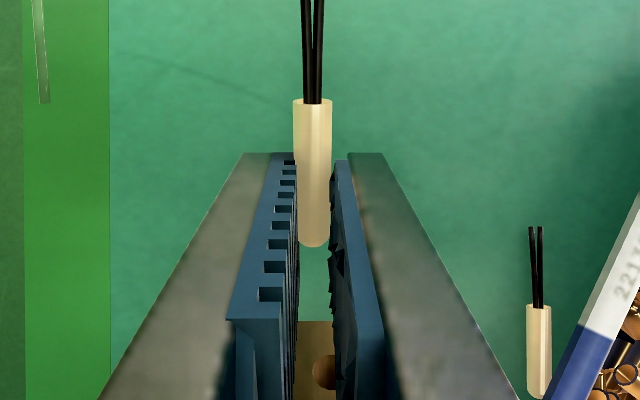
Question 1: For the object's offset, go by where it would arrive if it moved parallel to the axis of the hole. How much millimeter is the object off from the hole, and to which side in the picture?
4.1 mm to the left
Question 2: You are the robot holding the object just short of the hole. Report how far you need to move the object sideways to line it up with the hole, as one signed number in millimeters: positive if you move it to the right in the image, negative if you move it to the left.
+4.1 mm
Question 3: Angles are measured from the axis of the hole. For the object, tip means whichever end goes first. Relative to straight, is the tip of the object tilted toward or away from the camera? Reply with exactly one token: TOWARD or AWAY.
TOWARD
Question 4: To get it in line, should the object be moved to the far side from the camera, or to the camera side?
To the camera side, 8.9 mm.
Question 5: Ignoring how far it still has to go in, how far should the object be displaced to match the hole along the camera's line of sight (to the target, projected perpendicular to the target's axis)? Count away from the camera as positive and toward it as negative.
-8.9 mm
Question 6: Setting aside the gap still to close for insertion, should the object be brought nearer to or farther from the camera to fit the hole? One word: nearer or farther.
nearer
